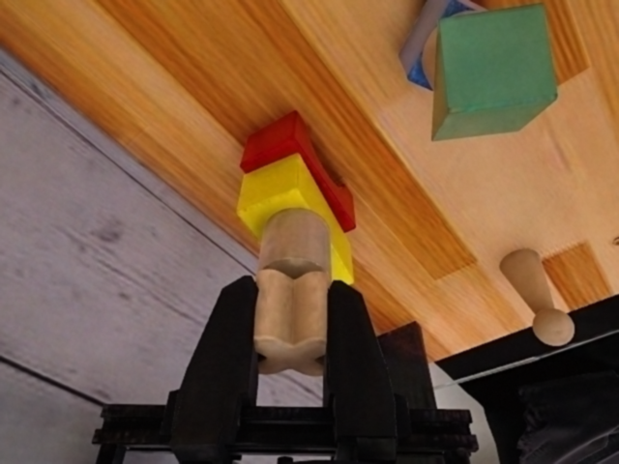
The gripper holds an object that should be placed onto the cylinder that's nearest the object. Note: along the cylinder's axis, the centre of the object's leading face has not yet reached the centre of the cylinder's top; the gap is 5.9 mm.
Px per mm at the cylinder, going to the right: 2.7

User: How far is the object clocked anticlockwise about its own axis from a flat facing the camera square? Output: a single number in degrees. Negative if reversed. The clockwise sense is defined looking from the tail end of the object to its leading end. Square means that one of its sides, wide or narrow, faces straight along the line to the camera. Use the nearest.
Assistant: 0
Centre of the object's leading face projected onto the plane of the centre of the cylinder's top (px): (293, 279)
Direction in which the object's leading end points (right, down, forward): [0.01, -0.74, 0.67]
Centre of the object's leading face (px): (293, 292)
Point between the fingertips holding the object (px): (292, 298)
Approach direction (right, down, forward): [0.01, -0.65, 0.76]

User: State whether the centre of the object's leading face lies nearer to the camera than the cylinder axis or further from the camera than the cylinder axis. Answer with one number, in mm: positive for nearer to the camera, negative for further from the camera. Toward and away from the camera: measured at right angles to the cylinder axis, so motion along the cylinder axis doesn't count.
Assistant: 3.1

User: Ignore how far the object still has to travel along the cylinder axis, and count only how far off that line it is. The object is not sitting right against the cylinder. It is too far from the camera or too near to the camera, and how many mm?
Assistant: Too near to the camera, by 3.1 mm.

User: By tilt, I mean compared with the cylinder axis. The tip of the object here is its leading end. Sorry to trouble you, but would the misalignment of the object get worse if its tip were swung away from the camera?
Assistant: No

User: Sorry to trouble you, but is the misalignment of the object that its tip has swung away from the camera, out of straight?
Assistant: No
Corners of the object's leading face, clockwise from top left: (255, 268), (333, 271), (326, 313), (257, 310)
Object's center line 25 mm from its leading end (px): (290, 359)
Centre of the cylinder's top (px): (293, 285)
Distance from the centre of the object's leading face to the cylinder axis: 3.1 mm
